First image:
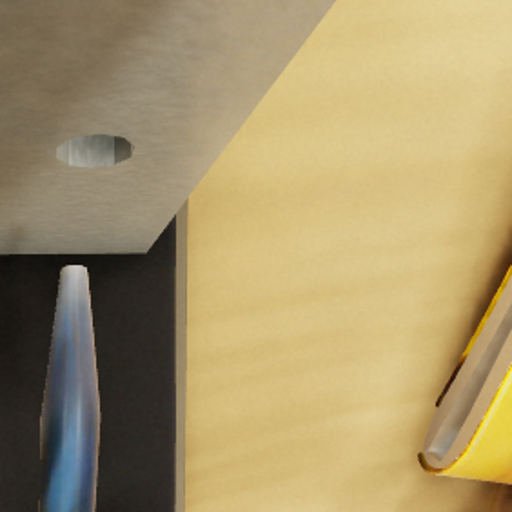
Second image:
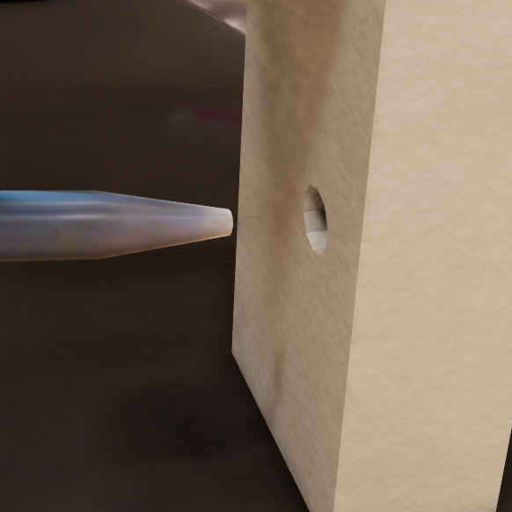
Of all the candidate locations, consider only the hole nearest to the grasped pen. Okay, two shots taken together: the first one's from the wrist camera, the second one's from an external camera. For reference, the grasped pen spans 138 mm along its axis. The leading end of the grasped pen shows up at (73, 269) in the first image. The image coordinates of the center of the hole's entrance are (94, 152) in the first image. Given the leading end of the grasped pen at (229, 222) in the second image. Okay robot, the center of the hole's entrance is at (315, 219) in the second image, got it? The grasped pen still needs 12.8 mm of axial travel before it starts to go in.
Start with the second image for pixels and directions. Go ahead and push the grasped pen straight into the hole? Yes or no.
No. Swing the grasped pen's tail end 5 deg toward the bottom of the picture, pivoting on its leading end. Move the grasped pen 1 mm toward the bottom of the picture and 3 mm toward the viewer. Then guide it straight in.
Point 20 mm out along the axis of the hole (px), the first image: (92, 327)
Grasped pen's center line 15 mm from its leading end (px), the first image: (72, 384)
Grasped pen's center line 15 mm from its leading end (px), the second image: (129, 224)
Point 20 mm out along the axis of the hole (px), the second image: (187, 235)
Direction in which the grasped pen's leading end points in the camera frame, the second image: [0.89, -0.02, 0.45]
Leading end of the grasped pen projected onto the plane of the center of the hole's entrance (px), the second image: (308, 212)
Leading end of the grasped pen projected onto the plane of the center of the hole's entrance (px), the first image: (73, 153)
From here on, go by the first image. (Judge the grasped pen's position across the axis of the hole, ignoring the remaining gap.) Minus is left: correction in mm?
3 mm
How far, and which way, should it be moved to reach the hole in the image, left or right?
3 mm right
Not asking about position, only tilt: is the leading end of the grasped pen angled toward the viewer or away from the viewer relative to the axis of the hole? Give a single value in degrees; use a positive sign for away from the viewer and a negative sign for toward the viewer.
6
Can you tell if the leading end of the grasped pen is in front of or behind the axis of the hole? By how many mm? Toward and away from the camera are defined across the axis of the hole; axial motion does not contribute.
0 mm
